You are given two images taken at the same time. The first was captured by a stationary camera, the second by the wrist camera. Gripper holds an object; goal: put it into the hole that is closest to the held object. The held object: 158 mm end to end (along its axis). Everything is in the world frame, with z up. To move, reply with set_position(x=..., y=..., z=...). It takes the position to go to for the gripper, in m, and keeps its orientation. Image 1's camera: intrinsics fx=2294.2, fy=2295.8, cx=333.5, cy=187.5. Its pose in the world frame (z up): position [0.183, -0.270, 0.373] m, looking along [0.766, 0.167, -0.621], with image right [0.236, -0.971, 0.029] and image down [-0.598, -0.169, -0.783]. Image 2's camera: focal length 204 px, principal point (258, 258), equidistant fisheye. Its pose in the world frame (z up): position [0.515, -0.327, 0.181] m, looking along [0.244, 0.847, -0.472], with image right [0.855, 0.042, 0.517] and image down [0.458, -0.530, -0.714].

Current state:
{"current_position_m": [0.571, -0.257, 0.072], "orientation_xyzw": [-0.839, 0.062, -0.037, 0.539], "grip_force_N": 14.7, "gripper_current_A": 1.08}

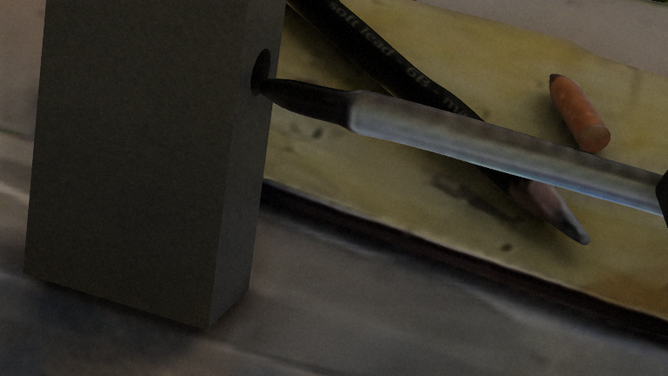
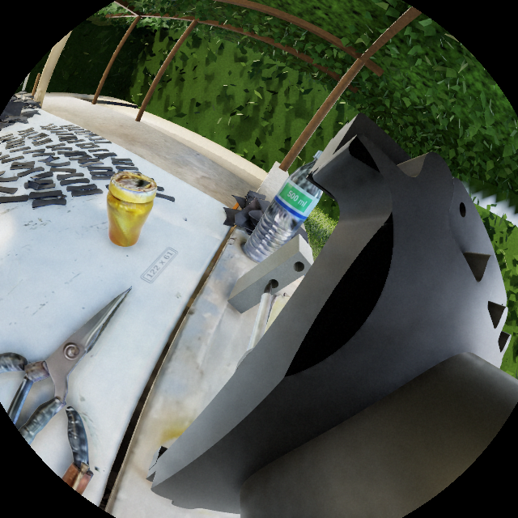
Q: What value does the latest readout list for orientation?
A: [-0.839, 0.062, -0.037, 0.539]
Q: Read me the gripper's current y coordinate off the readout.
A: -0.257
